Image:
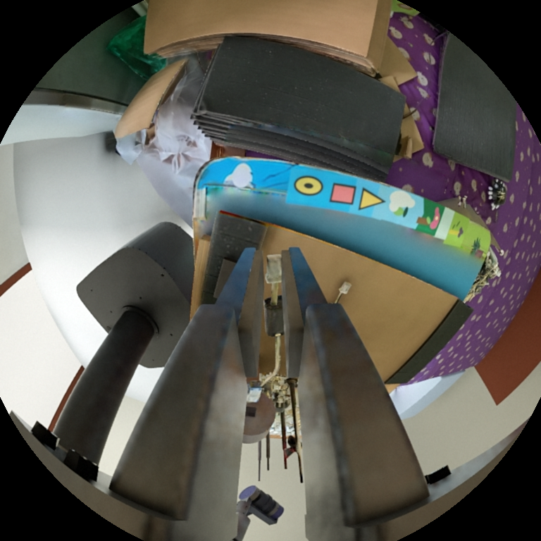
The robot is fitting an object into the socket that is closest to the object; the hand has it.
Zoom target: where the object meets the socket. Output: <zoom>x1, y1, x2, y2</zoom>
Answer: <zoom>200, 360, 300, 460</zoom>
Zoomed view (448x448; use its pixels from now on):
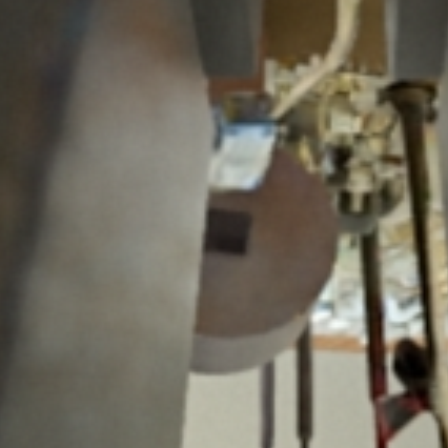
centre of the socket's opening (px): (220, 231)

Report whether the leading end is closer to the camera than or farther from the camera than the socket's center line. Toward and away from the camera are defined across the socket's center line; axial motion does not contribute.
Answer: farther

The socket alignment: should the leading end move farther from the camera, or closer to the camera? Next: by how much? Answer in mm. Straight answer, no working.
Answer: closer, 3 mm
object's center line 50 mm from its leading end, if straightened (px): (251, 48)
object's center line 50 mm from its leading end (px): (256, 49)
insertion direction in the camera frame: [-0.14, 0.86, 0.49]

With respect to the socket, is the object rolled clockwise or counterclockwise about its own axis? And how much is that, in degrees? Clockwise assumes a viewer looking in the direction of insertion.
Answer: counterclockwise, 16 degrees
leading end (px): (229, 171)

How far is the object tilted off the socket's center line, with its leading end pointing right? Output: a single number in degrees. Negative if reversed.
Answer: -1

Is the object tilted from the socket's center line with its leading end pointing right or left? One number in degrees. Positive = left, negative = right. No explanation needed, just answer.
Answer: 1
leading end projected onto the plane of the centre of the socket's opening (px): (221, 217)
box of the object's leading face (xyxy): [198, 150, 261, 193]
